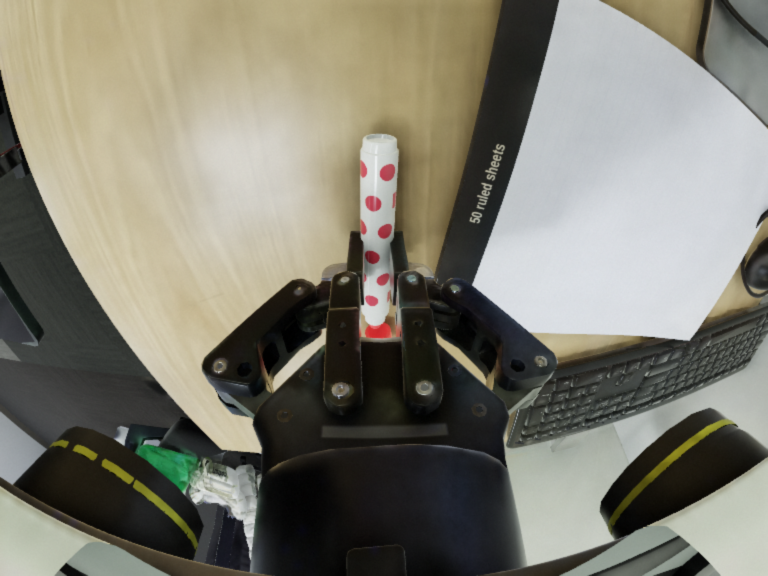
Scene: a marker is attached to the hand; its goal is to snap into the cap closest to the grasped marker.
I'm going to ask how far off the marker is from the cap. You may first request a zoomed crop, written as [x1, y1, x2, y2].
[310, 250, 420, 360]
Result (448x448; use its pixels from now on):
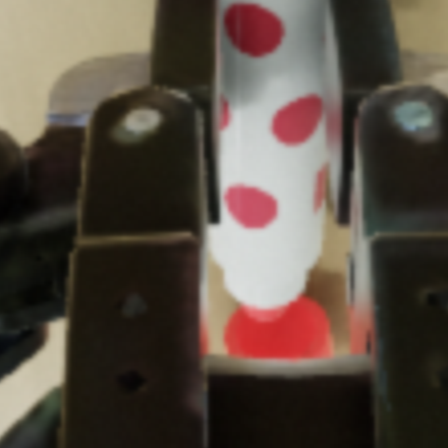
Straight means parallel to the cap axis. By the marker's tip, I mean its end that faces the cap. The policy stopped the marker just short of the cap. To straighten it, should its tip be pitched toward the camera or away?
Its tip should be pitched toward the camera.
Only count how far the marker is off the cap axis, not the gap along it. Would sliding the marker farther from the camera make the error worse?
No
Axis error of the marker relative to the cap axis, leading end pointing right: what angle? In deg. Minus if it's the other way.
-8.7
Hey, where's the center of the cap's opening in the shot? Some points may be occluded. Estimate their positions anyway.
(276, 331)
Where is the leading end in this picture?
(264, 310)
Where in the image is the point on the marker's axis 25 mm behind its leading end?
(266, 196)
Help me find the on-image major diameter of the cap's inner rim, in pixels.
82 px
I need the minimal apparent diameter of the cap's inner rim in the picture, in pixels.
60 px
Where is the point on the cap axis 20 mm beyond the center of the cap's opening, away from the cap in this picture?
(259, 246)
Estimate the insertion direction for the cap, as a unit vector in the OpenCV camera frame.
[0.12, 0.74, 0.66]
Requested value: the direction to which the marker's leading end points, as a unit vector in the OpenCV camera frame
[-0.03, 0.75, 0.67]
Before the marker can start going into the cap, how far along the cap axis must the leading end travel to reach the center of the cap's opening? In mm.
8.4 mm
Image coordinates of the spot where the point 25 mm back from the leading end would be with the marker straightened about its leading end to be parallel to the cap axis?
(240, 196)
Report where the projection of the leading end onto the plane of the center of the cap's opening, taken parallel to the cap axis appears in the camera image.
(271, 344)
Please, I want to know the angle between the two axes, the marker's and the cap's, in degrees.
8.8°
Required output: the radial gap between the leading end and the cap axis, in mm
3.0 mm
